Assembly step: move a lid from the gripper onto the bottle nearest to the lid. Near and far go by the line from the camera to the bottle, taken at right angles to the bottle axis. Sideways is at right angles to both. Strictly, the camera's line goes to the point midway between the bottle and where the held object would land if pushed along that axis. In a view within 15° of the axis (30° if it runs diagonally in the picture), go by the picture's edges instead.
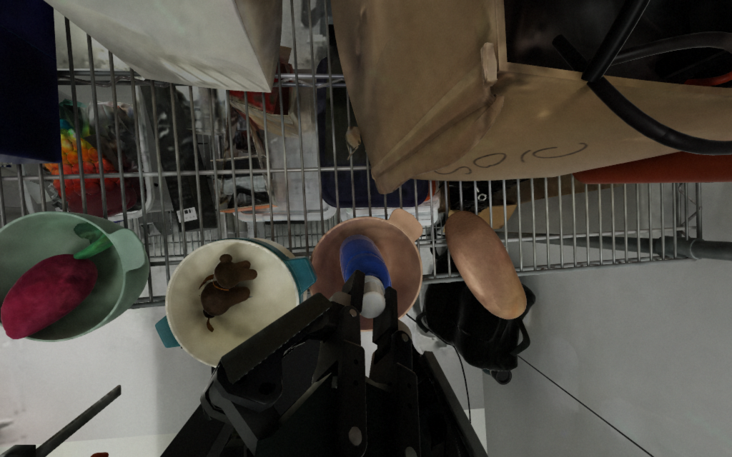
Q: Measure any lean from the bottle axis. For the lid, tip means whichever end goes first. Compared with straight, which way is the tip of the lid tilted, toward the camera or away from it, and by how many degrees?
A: Toward the camera, 8°

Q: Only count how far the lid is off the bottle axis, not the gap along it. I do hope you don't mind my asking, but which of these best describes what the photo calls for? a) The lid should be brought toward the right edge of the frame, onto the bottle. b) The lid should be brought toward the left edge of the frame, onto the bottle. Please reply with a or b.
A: a

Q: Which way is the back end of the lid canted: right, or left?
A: It's canted left.

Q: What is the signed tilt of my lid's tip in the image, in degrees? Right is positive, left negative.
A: 4°

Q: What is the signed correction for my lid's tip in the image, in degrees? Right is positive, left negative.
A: -4°
